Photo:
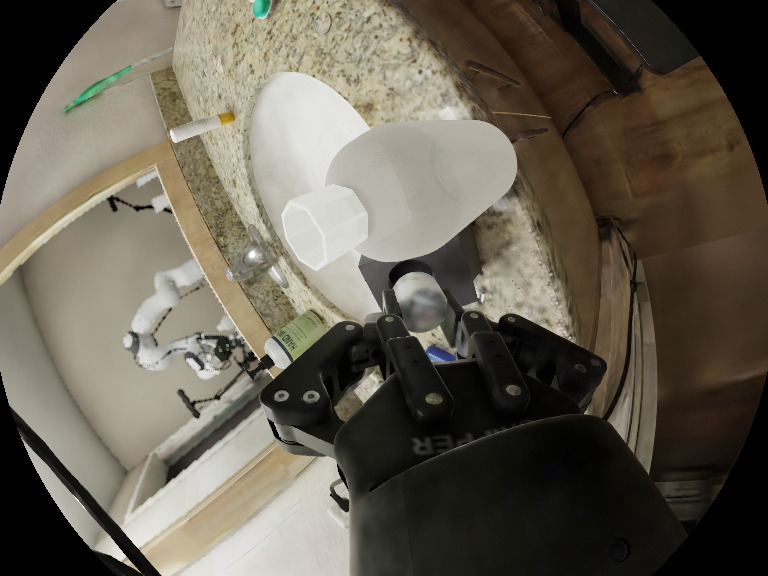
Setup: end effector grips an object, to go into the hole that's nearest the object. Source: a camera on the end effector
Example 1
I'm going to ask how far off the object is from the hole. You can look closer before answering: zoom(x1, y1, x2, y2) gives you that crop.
zoom(350, 230, 460, 340)
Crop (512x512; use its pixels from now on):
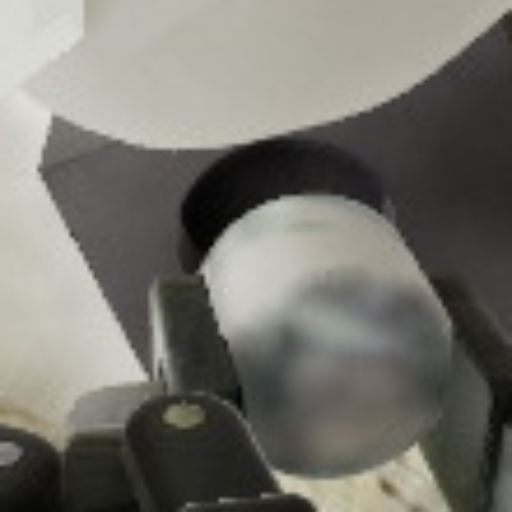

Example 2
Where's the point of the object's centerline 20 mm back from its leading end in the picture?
(336, 373)

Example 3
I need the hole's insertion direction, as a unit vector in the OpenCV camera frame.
[0.03, -0.51, 0.86]

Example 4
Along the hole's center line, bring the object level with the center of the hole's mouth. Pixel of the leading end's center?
(296, 226)

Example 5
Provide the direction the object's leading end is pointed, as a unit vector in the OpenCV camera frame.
[-0.08, -0.43, 0.90]

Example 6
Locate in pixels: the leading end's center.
(306, 299)

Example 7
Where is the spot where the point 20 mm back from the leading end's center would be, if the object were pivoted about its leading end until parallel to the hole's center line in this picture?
(317, 386)

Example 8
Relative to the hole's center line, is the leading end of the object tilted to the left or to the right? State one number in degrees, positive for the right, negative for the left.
-7

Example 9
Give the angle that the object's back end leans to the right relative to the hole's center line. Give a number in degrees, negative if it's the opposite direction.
7
